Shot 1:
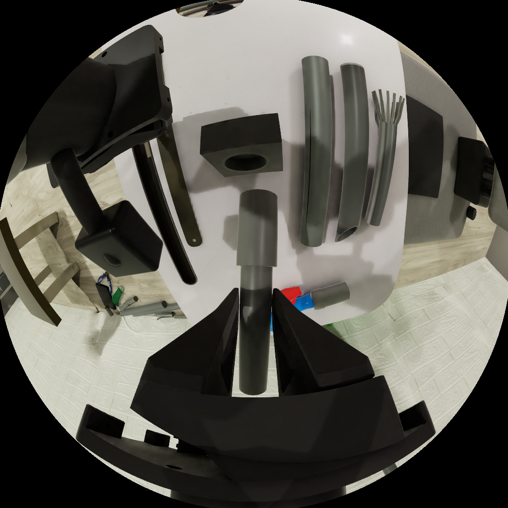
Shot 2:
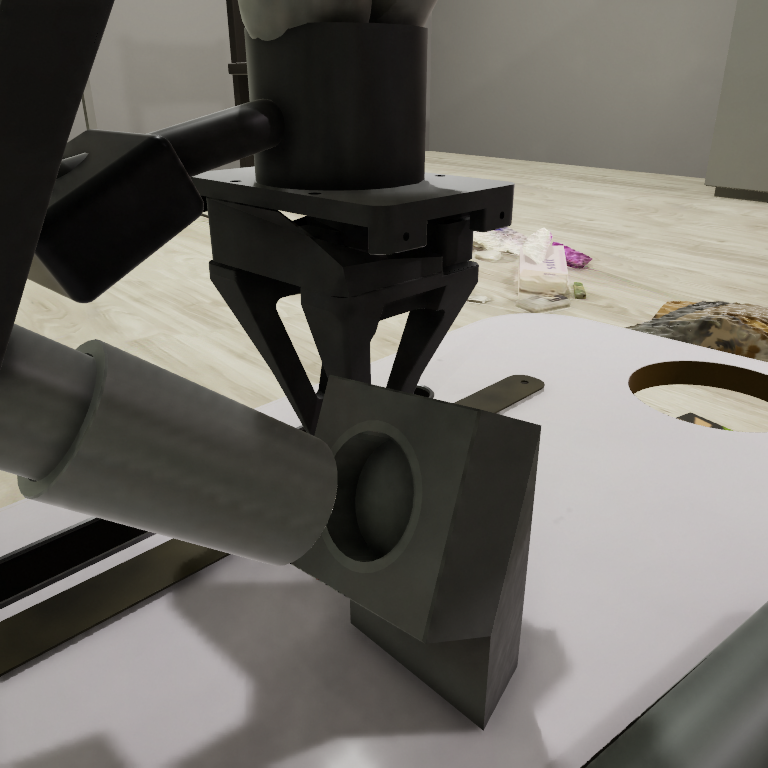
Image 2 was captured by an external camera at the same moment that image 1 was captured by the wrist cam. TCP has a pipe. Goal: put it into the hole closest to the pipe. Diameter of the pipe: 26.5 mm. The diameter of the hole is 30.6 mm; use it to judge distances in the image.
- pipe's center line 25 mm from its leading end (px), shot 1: (257, 231)
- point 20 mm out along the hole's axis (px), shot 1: (246, 188)
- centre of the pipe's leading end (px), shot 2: (292, 499)
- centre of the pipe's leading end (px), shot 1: (258, 197)
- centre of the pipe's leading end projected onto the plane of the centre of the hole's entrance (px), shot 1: (256, 162)
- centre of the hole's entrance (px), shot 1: (245, 163)

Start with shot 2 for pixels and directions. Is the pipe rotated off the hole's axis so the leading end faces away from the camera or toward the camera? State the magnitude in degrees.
0.5° toward
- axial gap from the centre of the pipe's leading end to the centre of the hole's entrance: 27.3 mm
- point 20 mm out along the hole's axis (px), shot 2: (299, 488)

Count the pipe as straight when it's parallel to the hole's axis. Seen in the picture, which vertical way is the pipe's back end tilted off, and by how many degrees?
Up, 11.7°
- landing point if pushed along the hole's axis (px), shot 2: (387, 507)
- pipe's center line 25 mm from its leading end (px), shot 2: (185, 460)

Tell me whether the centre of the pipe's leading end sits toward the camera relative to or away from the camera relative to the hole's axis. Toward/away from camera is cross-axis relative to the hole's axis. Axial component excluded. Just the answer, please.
toward

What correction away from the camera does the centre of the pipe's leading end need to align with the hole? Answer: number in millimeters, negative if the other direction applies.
7.4
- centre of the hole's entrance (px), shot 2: (365, 494)
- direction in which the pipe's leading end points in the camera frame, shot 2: [0.67, 0.38, 0.64]
